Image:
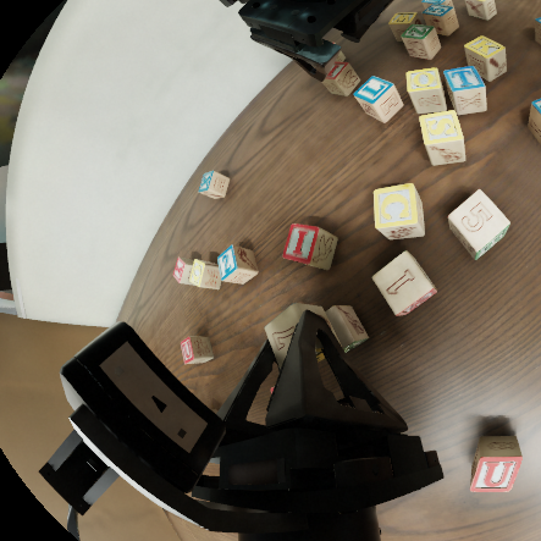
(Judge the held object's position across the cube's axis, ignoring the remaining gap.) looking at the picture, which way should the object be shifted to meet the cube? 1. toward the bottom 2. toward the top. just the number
2

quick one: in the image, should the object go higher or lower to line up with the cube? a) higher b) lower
a

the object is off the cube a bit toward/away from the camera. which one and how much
away, 2 mm

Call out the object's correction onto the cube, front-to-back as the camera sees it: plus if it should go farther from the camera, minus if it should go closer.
-2 mm

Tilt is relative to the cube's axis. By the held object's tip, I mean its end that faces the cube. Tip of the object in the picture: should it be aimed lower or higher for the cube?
higher

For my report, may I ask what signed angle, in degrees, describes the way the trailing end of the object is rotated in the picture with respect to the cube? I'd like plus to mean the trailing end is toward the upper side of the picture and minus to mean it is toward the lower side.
+4°
